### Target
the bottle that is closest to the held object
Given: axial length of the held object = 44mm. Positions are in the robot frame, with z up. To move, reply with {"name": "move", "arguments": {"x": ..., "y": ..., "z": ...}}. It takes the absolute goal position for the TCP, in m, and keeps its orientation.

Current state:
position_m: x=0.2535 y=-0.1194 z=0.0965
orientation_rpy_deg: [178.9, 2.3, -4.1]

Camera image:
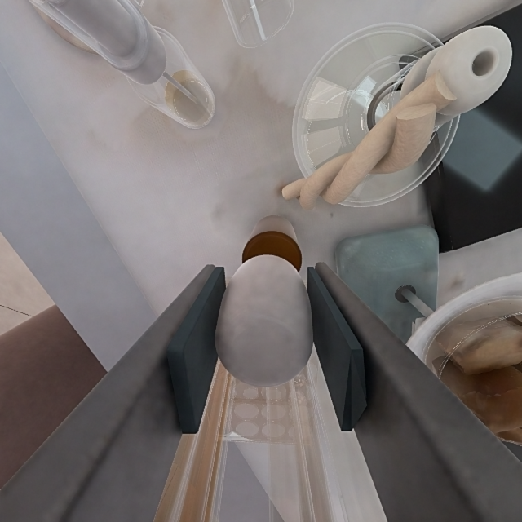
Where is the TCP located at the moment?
x=0.2535 y=-0.1194 z=0.0965
